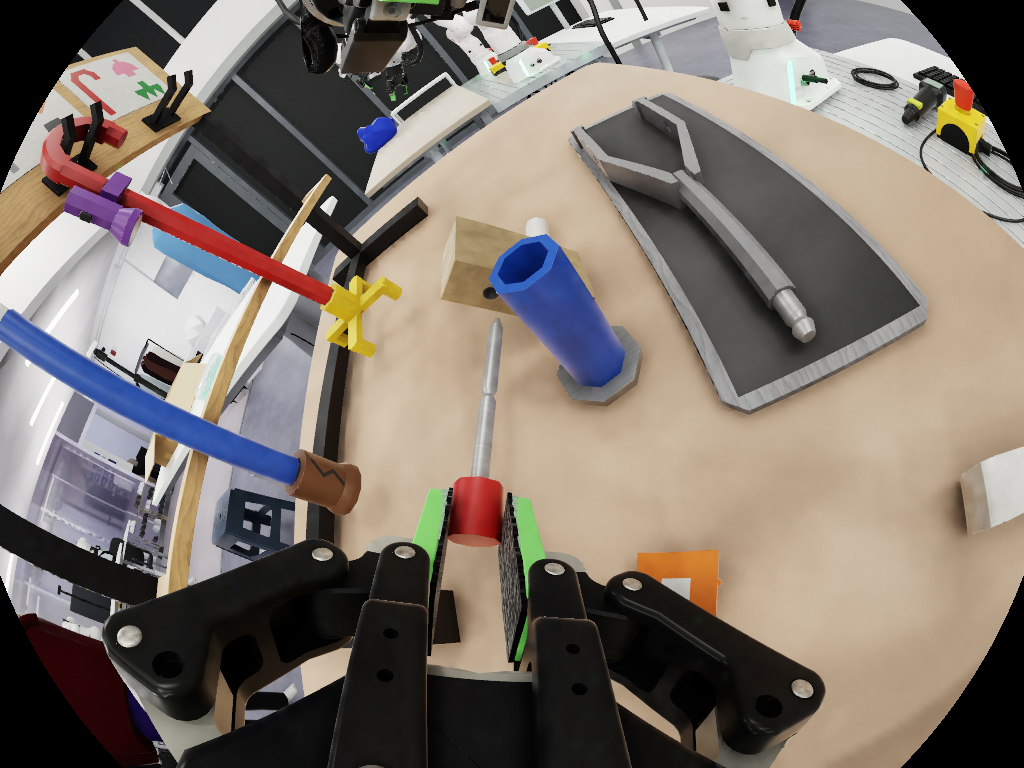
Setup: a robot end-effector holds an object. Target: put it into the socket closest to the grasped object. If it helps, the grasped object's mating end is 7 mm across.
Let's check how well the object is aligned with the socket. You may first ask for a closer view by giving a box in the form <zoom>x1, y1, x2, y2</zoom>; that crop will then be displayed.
<zoom>430, 280, 530, 380</zoom>
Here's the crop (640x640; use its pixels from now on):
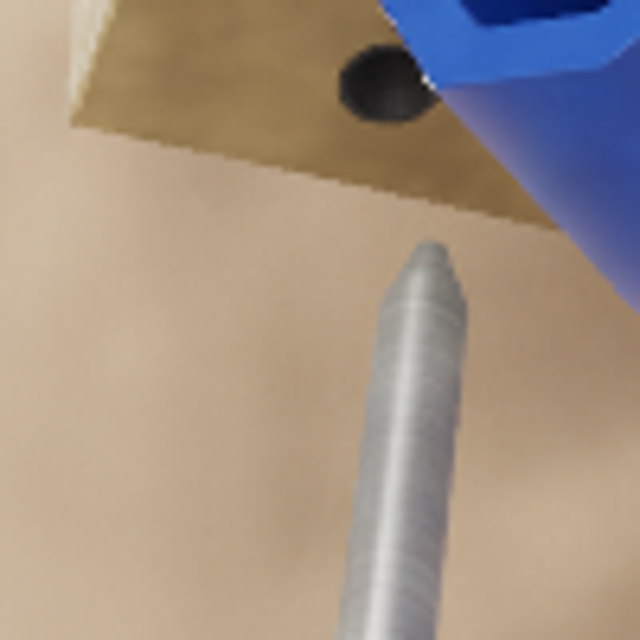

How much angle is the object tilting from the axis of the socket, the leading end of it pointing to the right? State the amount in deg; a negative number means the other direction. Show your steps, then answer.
Leading end at [431, 251]
30 mm back along its center line: [397, 537]
If it were straight, that would be at [462, 545]
The difference has a component of 63.7 px to the left
At about 14.09 px/mm, that's 63.7 / 14.09 = 4.5 mm
Its tail end leans asin(4.5 / 30) = 9° that way, so its leading end points to the right
Final answer: 9

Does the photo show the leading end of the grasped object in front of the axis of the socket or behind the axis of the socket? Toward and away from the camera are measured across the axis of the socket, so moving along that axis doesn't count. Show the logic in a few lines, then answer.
Leading end at [431, 251], socket at [390, 84]
Gap along the axis ≈ 17.6 mm
Pushed straight in, it lands at [415, 108]
Its miss has a component of 26.1 px away from the viewer
Scale that way ≈ 9.0 px/mm
Offset = 26.1 / 9.0 = 2.9 mm
Final answer: behind

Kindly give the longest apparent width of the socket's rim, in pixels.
90 px

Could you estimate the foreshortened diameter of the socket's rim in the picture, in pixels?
68 px

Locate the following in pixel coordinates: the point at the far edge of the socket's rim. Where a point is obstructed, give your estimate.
[394, 118]
